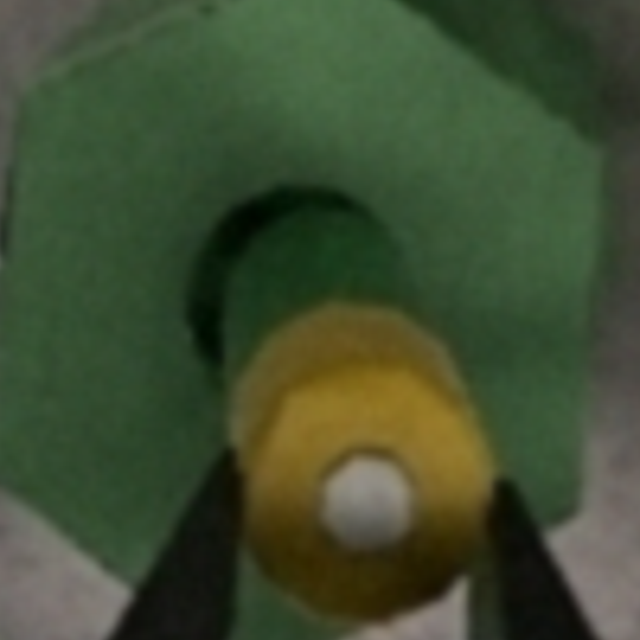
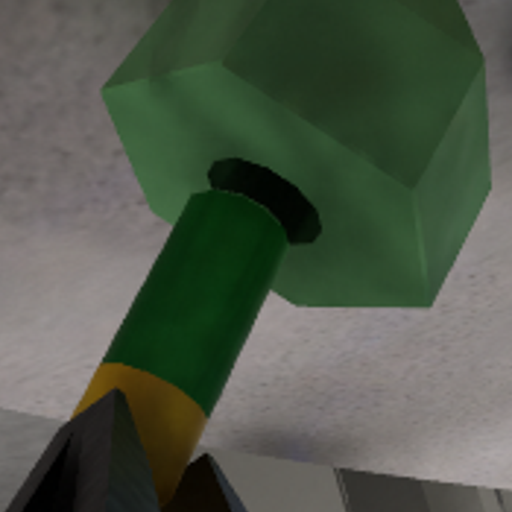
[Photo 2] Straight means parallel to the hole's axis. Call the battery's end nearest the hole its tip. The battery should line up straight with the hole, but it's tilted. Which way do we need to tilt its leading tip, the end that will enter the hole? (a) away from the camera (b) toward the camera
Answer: b
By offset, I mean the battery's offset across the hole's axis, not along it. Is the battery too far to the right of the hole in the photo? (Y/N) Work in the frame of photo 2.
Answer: N
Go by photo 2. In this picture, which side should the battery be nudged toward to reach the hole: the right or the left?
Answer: It should be nudged toward the right.
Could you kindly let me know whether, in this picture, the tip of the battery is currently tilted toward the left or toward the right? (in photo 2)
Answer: The tip is tilted toward the left.
